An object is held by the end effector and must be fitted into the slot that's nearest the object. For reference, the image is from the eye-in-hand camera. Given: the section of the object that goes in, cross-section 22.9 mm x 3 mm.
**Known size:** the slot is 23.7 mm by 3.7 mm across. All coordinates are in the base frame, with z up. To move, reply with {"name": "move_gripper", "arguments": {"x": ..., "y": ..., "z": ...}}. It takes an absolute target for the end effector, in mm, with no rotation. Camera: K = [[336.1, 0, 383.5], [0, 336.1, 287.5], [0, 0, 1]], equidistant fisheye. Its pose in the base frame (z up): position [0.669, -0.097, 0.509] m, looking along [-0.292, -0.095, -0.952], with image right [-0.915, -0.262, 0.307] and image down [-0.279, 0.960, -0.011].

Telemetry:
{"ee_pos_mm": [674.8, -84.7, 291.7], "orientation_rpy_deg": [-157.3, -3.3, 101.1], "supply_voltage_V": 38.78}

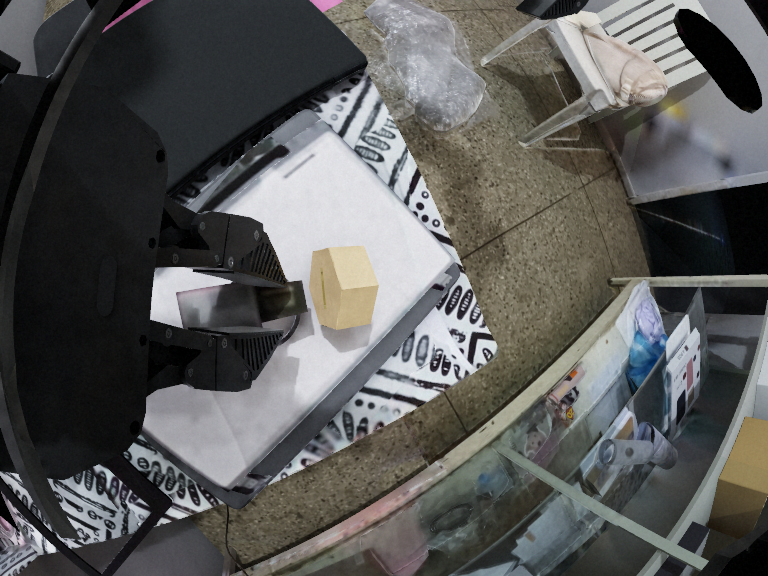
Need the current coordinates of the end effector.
[674.8, -84.7, 291.7]
